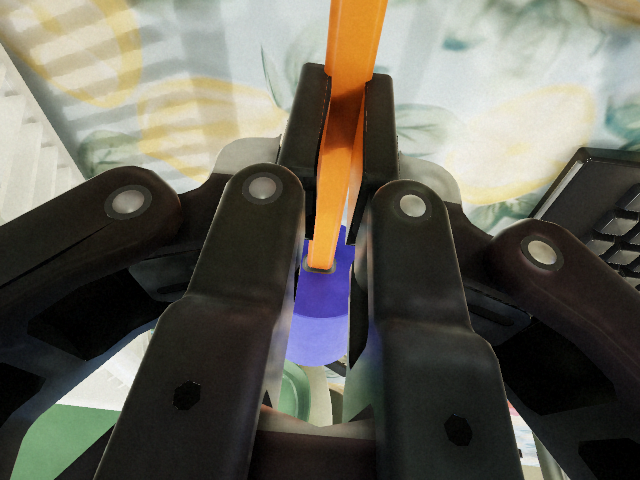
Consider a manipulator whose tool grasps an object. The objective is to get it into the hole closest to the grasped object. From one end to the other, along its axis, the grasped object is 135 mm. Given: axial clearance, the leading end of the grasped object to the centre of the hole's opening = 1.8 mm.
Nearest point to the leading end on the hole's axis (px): (319, 261)
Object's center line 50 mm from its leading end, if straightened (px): (331, 174)
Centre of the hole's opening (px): (319, 263)
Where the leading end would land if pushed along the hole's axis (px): (319, 266)

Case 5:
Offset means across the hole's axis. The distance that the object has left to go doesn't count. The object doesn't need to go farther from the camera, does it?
Yes, it does.
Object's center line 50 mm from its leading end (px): (331, 183)

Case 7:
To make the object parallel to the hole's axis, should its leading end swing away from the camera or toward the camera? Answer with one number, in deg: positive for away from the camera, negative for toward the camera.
-5

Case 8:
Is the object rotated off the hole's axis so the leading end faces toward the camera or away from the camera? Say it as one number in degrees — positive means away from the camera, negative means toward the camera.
5
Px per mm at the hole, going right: 2.2

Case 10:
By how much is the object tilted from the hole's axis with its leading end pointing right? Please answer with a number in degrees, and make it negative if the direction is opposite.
-1
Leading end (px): (319, 263)
